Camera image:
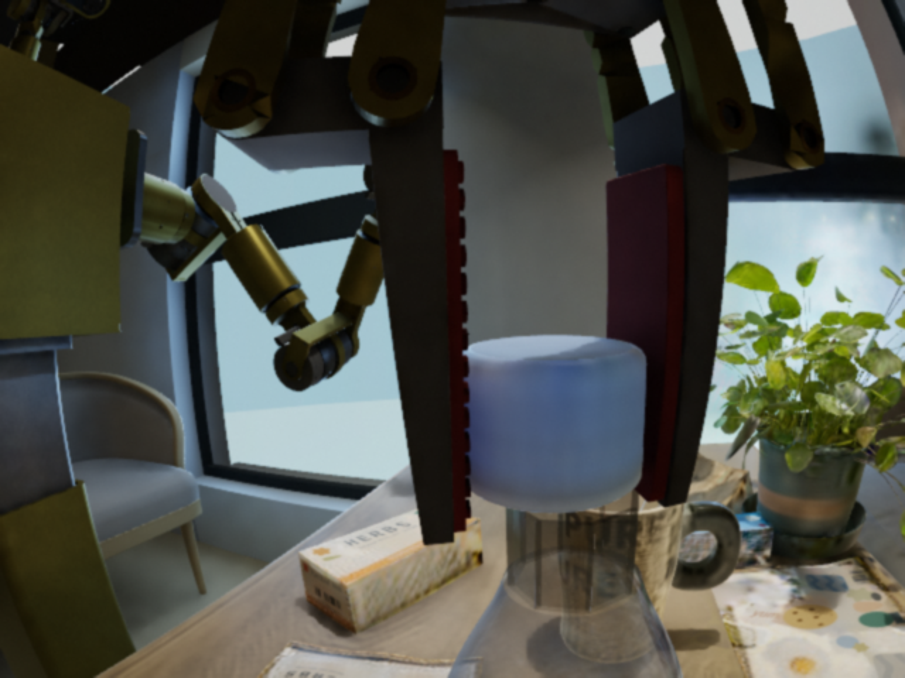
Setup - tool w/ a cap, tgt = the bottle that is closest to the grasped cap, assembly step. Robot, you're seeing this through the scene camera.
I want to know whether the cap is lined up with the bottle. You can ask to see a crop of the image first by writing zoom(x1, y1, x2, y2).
zoom(360, 220, 740, 600)
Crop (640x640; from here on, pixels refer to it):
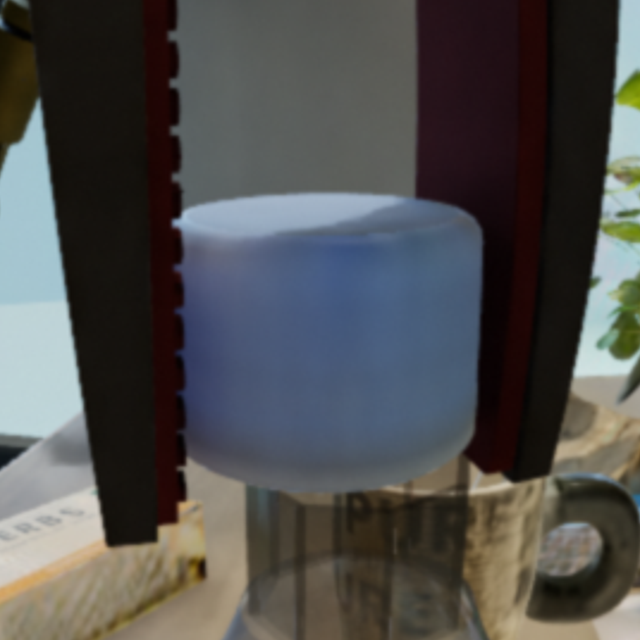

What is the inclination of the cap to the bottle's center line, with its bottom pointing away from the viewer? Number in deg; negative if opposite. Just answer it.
5

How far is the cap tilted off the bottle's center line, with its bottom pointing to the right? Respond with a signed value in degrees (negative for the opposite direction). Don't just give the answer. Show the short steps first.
Bottom at [319, 425]
20 mm back along its center line: [323, 236]
If it were straight, that would be at [315, 234]
The difference has a component of 8.2 px to the right
At about 10.1 px/mm, that's 8.2 / 10.1 = 0.8 mm
Its back end leans asin(0.8 / 20) = 2° that way, so its bottom points to the left
Final answer: -2

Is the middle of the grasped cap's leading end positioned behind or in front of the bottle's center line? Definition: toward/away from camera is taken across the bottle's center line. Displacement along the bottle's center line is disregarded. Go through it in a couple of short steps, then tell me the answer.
Bottom at [319, 425], bottle at [361, 466]
Gap along the axis ≈ 7.4 mm
Pushed straight on, it lands at [320, 489]
Its miss has a component of 22.8 px toward the viewer
Scale that way ≈ 3.47 px/mm
Offset = 22.8 / 3.47 = 6.6 mm
Final answer: In front

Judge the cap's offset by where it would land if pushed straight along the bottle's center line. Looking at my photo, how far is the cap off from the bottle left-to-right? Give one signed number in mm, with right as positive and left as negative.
-4.5 mm
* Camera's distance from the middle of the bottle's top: 9.3 cm
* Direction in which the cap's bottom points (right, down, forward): [0.03, 0.99, 0.13]
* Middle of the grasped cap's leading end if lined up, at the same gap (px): [362, 405]
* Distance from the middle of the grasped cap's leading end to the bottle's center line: 8.0 mm
